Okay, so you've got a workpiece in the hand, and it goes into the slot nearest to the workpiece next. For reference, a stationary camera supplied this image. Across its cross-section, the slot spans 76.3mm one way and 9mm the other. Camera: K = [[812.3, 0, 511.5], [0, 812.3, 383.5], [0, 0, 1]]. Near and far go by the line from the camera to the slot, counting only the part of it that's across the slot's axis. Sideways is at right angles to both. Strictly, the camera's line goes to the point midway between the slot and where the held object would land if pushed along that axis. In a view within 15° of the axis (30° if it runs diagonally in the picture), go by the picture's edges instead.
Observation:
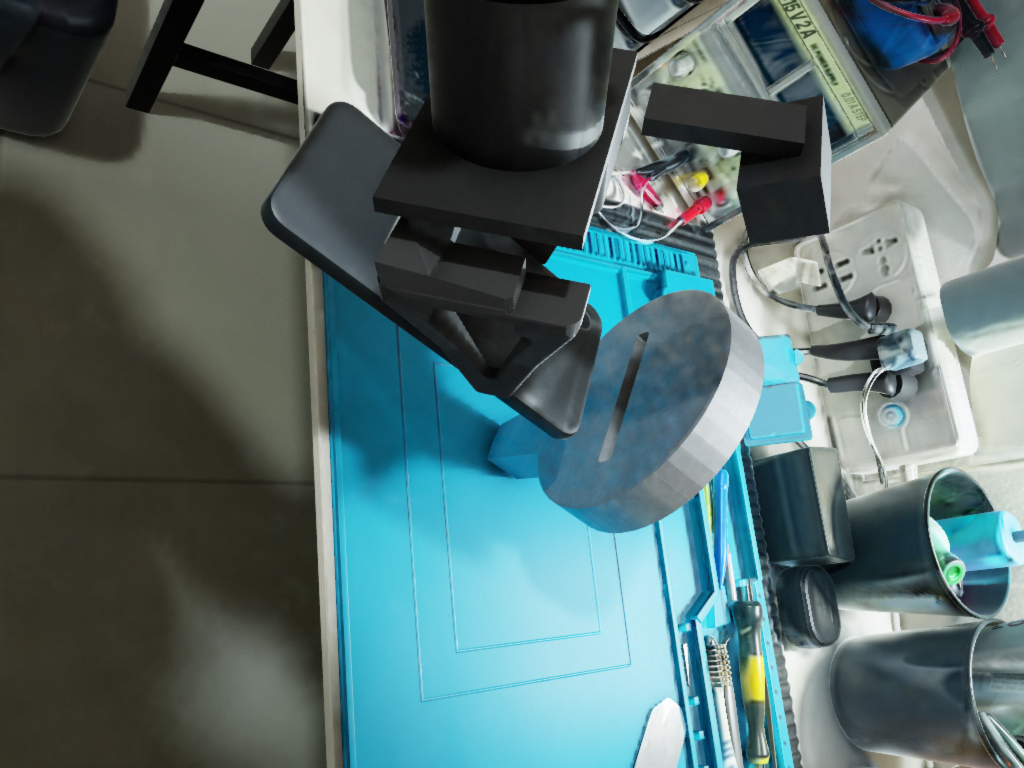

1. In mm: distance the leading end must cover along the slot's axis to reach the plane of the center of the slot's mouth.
25 mm
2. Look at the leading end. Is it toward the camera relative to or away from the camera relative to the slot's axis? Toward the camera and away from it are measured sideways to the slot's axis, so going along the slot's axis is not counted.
Toward
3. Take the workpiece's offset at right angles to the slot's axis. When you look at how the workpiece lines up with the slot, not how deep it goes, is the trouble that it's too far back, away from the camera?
No
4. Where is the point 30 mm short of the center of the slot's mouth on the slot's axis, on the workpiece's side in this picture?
(580, 358)
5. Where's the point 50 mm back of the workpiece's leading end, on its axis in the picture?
(506, 315)
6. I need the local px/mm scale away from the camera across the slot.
1.0
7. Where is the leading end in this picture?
(587, 379)
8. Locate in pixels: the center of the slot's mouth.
(624, 393)
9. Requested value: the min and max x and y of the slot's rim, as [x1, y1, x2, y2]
[597, 330, 650, 463]
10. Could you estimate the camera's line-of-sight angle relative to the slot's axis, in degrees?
61 degrees
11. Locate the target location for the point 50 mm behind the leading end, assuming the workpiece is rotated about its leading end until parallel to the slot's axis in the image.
(505, 315)
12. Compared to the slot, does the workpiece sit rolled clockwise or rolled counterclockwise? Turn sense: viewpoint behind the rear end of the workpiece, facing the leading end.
Counterclockwise
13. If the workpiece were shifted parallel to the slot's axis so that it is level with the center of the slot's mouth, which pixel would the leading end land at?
(624, 408)
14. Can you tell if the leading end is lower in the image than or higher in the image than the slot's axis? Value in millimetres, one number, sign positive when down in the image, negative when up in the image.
5
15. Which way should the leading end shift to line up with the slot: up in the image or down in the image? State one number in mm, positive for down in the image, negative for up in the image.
-5
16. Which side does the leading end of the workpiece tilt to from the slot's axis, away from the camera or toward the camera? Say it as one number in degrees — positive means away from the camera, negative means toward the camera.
1
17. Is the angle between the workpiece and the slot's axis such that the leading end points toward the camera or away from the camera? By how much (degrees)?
Away, 1 degree
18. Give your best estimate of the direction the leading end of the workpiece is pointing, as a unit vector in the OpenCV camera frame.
[0.73, 0.55, 0.41]
